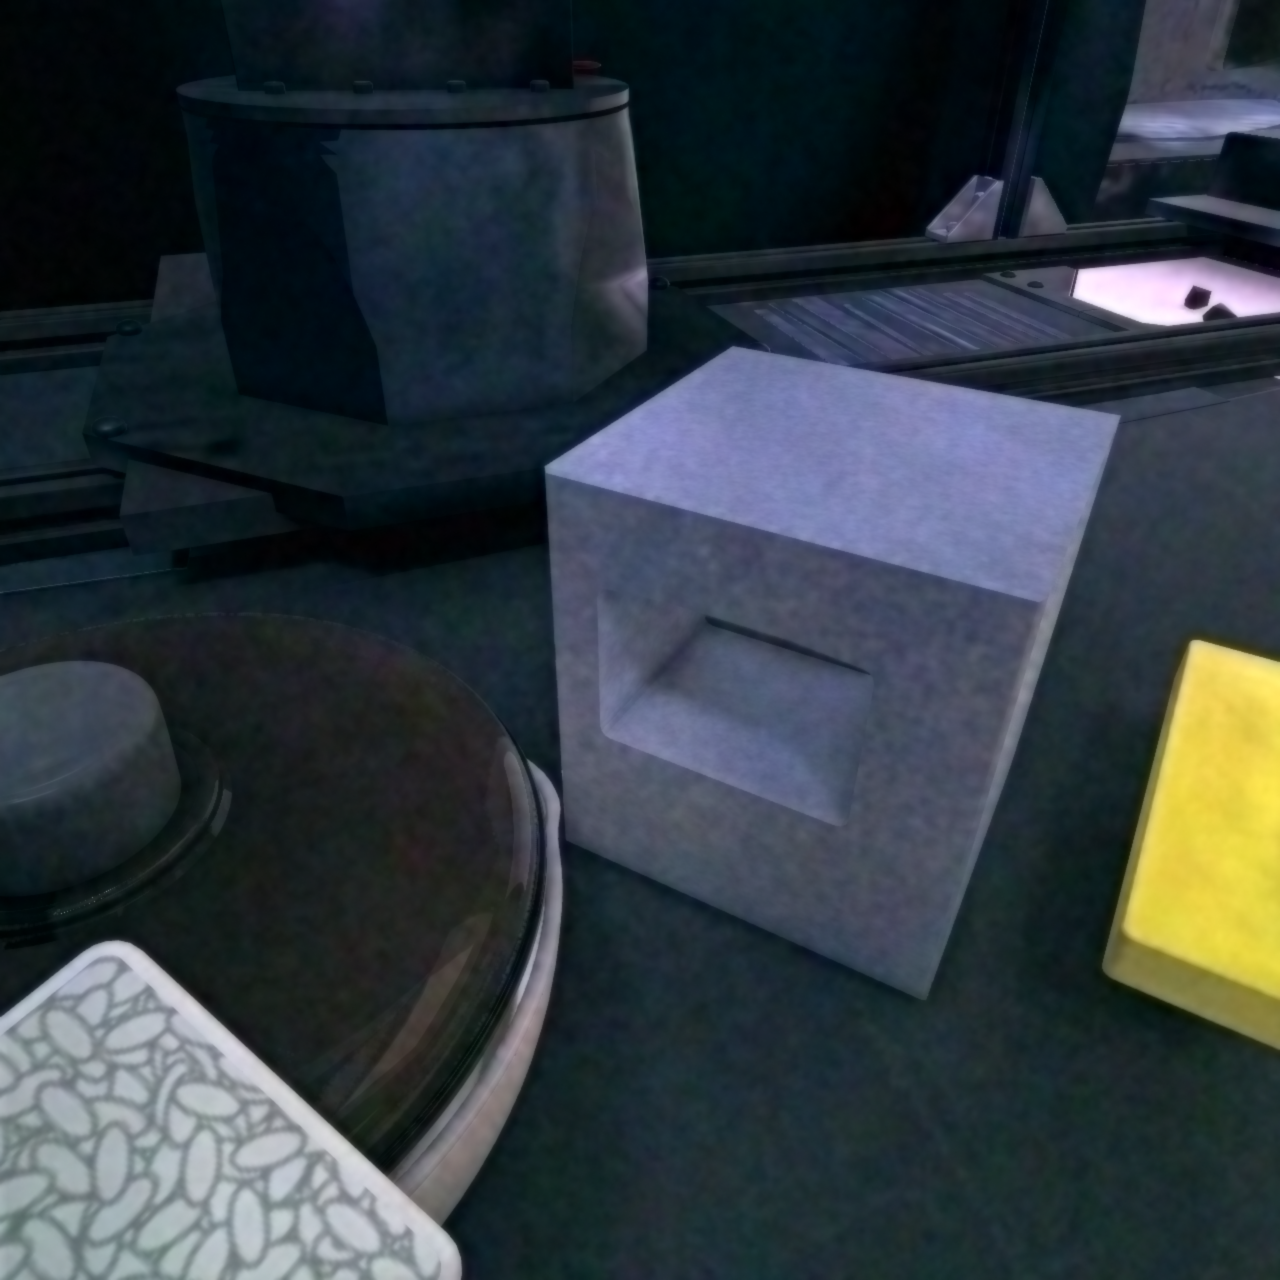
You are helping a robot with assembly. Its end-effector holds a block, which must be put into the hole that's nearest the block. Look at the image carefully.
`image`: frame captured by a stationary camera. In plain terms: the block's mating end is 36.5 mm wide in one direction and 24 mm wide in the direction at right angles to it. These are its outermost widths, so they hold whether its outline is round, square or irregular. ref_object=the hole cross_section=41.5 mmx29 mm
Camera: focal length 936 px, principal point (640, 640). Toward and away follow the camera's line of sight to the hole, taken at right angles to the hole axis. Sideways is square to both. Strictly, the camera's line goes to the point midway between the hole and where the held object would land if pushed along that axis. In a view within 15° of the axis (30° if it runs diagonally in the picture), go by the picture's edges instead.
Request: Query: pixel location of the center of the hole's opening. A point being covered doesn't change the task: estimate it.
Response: (721, 705)
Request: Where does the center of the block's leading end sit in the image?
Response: (287, 1119)
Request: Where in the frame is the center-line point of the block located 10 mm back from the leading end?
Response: (180, 1237)
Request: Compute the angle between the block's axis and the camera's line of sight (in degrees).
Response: 80 deg
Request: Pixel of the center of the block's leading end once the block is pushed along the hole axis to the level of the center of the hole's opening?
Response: (710, 643)
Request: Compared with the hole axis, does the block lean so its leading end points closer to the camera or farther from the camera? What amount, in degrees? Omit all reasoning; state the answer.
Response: closer, 3 deg
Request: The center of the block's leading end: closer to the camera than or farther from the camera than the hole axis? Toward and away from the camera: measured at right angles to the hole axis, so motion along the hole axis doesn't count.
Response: closer
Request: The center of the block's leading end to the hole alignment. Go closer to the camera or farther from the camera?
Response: farther
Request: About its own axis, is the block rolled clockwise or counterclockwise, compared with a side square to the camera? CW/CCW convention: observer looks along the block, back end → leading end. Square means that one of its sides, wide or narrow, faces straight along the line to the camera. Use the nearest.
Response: counterclockwise
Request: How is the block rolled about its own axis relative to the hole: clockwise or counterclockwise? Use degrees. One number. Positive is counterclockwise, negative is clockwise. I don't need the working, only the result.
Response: -21
